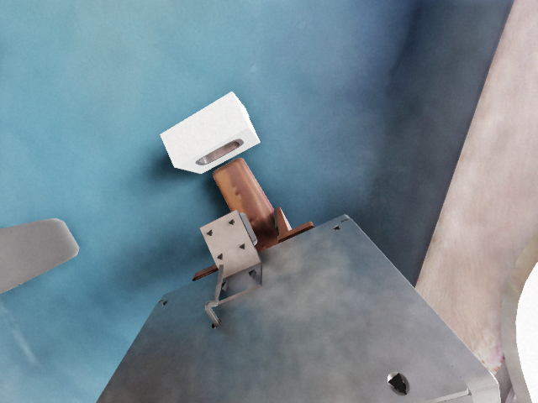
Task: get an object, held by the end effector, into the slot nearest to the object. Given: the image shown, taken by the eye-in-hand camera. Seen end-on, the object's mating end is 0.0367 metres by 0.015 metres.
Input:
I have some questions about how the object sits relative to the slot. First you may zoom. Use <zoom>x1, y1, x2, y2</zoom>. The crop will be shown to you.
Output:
<zoom>140, 130, 340, 330</zoom>
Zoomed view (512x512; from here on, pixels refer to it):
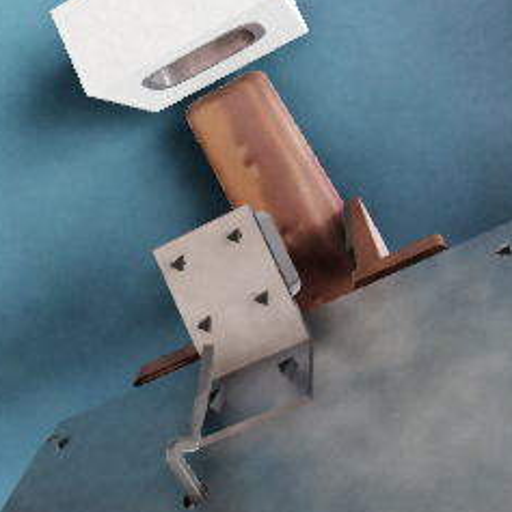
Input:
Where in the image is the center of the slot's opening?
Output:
[204, 58]
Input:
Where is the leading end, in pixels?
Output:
[221, 87]
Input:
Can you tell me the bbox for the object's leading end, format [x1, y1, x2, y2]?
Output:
[184, 67, 257, 106]
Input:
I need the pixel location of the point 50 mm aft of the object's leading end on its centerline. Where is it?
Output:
[282, 196]
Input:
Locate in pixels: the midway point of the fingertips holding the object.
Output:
[314, 250]
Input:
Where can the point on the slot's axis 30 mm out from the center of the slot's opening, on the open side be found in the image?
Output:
[239, 136]
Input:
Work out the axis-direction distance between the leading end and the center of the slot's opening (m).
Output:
0.003 m
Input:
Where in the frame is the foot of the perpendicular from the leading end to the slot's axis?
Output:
[208, 66]
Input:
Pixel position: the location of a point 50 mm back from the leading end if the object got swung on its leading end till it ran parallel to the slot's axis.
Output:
[273, 201]
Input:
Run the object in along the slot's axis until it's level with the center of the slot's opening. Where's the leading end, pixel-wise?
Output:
[218, 80]
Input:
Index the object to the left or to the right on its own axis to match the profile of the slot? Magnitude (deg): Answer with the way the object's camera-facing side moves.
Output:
Left, 2°
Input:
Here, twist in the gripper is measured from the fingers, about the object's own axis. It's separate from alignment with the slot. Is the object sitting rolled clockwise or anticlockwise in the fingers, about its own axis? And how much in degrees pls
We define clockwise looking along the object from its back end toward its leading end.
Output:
Clockwise, 2°
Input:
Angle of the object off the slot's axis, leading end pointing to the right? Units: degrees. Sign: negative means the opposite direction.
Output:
-5
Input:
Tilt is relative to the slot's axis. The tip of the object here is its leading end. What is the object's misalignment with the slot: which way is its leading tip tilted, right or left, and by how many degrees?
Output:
Left, 5 degrees
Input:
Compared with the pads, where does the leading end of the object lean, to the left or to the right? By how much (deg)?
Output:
0°
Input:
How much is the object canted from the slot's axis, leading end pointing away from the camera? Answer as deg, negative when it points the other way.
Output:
-11
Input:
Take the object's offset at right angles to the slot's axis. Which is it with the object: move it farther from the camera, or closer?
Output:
Move it closer to the camera, 25 mm.
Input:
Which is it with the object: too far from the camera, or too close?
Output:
Too far from the camera, 25 mm.
